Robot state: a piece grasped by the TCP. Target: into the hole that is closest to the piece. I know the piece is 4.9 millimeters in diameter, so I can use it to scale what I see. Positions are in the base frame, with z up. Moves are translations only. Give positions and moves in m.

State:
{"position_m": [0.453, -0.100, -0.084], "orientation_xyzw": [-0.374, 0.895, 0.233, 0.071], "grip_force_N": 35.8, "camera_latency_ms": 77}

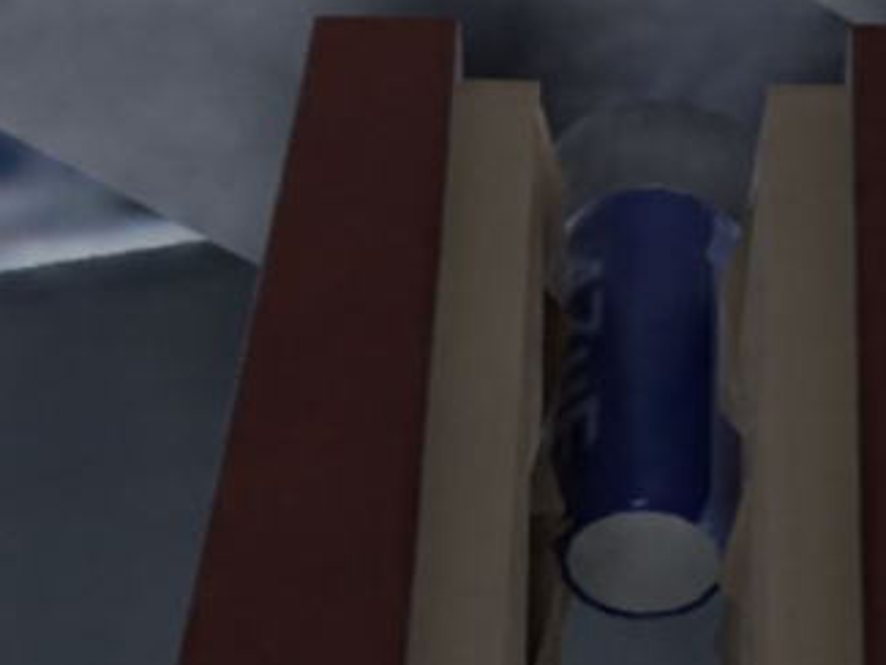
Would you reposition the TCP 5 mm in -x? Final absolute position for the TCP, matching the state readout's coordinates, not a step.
[0.448, -0.100, -0.084]
